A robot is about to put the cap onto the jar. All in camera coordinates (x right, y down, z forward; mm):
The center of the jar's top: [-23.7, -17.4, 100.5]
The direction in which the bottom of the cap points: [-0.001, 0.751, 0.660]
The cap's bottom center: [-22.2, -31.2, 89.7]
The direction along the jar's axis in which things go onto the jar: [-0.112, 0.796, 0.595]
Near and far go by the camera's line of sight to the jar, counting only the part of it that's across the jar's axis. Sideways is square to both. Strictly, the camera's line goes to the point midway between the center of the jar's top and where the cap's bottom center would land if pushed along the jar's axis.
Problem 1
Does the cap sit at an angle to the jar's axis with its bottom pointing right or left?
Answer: right
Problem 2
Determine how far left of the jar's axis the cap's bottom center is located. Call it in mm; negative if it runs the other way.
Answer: 0.6
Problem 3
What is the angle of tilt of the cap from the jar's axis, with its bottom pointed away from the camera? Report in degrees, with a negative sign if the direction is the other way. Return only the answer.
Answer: 3
